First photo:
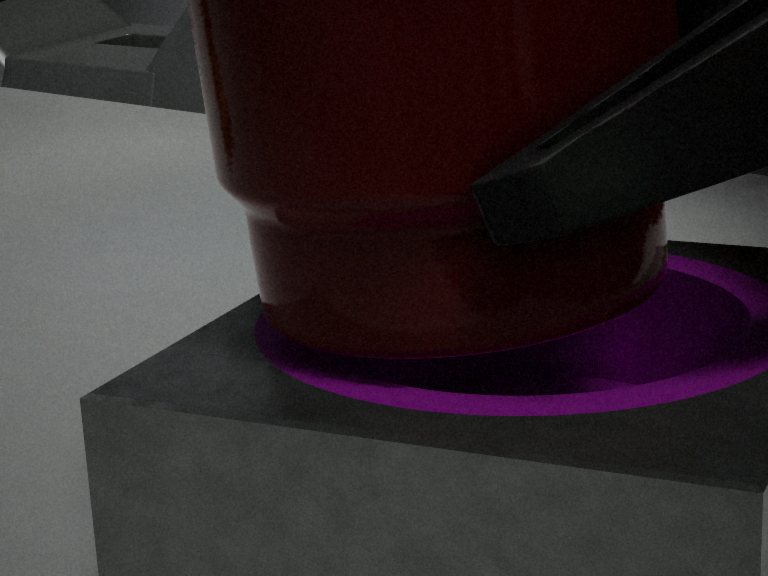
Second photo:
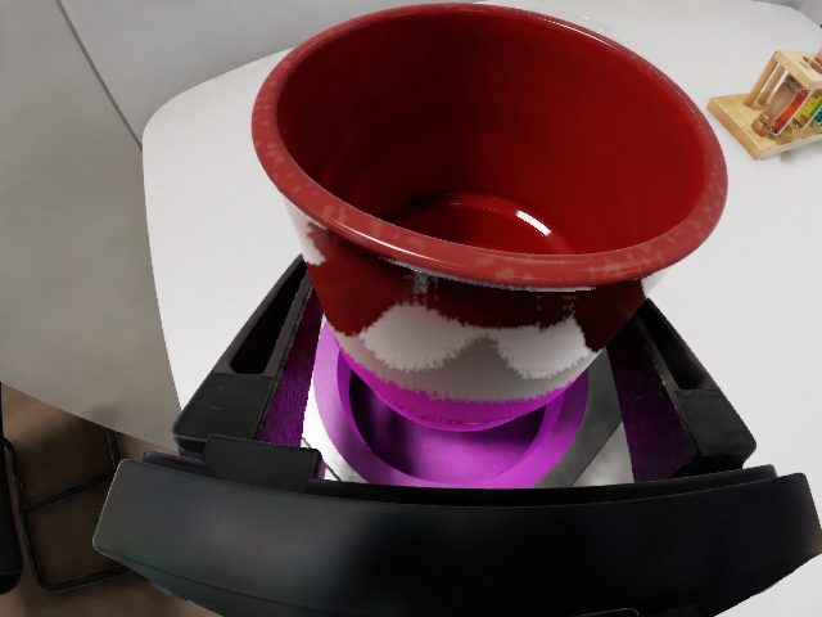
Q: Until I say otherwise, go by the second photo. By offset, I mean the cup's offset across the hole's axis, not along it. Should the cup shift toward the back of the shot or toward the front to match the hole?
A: Toward the front
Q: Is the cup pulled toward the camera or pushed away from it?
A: pushed
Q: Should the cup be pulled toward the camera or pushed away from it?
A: pulled
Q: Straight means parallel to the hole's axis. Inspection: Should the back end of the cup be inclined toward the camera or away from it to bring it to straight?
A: The back end should be inclined 4.7° toward the camera.
